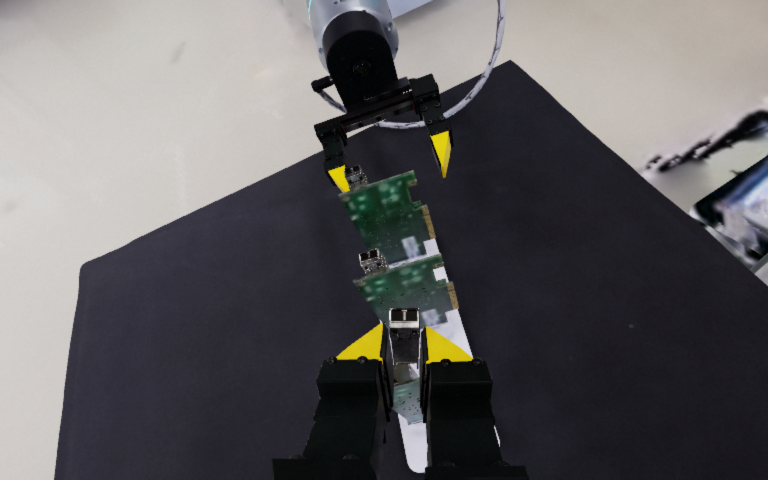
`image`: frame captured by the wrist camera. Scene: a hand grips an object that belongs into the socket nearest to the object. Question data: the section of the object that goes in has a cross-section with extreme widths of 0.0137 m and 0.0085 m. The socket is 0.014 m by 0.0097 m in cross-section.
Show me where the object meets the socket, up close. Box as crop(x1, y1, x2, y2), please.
crop(350, 320, 450, 420)
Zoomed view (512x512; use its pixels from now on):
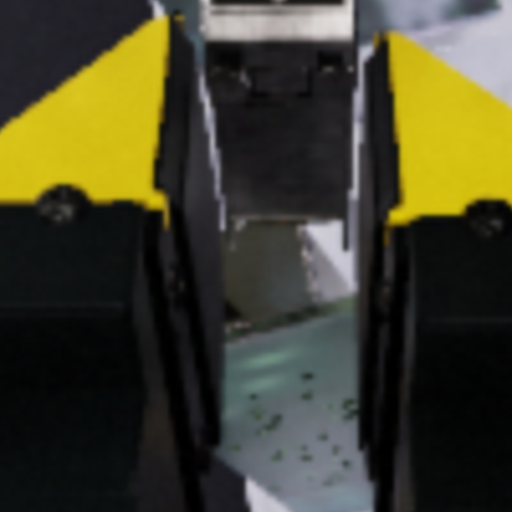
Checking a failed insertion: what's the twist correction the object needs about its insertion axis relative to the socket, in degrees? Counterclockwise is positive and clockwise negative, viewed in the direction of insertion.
12.2°
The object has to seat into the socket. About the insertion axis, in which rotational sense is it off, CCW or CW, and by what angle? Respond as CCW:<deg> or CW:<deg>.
CW:12.2
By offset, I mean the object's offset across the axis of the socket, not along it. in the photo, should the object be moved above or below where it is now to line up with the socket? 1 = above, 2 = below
2
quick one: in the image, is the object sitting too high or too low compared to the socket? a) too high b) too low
a
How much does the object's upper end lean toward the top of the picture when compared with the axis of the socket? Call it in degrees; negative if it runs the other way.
5.0
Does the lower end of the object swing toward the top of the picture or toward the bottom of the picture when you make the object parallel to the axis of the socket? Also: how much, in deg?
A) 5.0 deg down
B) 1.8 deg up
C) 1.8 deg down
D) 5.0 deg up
D
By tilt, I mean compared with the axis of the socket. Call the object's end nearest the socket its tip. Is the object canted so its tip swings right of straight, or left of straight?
Left
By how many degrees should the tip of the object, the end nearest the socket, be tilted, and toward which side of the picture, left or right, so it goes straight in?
10.8° to the right
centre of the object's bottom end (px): (288, 216)
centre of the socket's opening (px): (243, 271)
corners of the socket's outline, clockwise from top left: (175, 245), (292, 213), (312, 298), (192, 331)
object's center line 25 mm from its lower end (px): (284, 125)
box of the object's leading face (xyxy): [226, 179, 352, 254]
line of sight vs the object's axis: 20.4 deg
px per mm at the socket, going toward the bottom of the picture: 9.0
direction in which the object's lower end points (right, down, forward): [0.06, 0.61, 0.79]
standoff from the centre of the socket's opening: 9.1 mm
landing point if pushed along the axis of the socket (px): (305, 238)
